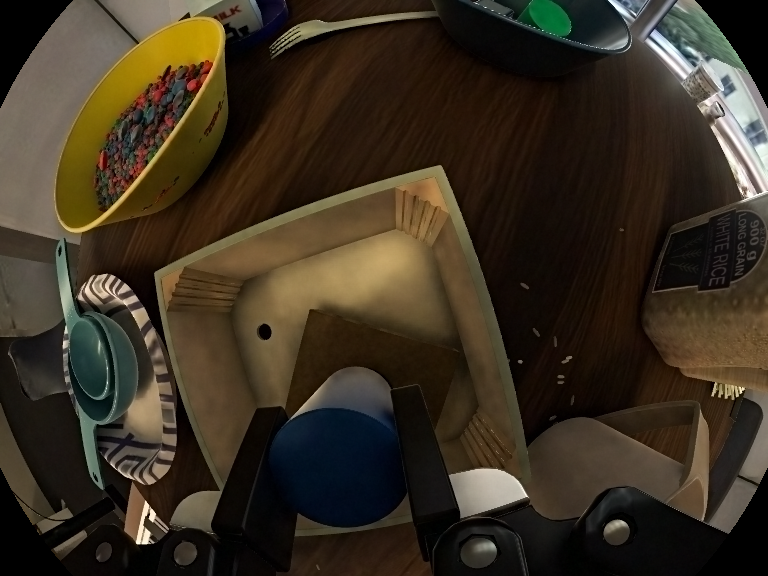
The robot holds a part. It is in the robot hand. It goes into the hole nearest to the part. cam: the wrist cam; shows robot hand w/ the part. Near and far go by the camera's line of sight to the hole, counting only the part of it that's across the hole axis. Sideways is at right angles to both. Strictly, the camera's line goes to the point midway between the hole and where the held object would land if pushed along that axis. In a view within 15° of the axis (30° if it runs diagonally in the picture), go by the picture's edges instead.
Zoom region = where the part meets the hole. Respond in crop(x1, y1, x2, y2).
crop(240, 280, 470, 510)
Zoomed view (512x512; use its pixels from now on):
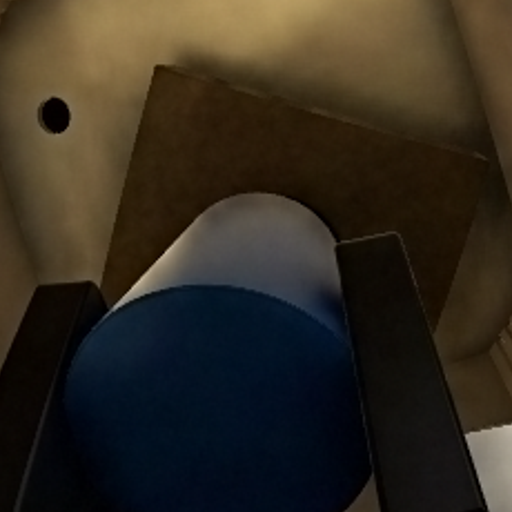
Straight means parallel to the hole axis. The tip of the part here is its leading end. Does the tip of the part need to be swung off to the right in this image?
Yes.
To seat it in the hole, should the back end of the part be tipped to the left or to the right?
left
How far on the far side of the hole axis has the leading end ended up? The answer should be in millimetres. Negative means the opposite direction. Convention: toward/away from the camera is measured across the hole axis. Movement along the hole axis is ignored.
-6
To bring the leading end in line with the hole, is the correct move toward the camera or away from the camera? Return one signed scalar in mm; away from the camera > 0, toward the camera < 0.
6
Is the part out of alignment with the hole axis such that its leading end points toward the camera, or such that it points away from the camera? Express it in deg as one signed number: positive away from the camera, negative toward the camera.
4
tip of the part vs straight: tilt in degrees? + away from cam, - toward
+4°
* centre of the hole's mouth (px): (270, 265)
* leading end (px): (259, 273)
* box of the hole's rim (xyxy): [198, 193, 344, 331]
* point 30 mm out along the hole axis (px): (250, 314)
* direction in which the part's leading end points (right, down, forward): [-0.03, 0.13, 0.99]
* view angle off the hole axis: 19 deg
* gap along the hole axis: 25 mm
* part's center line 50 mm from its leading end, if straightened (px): (196, 410)
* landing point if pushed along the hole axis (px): (274, 237)
